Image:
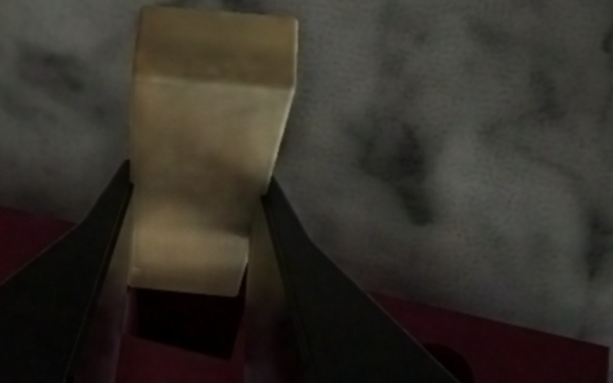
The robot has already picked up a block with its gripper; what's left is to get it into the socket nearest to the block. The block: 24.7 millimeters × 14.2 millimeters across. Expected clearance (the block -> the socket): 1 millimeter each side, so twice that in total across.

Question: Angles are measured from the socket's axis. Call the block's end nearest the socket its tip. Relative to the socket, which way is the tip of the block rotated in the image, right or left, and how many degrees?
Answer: Left, 3 degrees
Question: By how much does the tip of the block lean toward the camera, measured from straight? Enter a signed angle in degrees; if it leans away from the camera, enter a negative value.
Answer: -3°
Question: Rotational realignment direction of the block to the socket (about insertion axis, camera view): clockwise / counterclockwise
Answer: clockwise
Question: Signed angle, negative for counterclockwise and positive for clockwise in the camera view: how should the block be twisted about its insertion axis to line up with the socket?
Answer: 10°
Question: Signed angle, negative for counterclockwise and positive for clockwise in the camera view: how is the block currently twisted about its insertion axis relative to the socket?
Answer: -10°
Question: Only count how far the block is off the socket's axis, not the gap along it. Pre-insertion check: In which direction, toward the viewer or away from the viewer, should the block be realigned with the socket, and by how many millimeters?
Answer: Toward the viewer, 10.0 mm
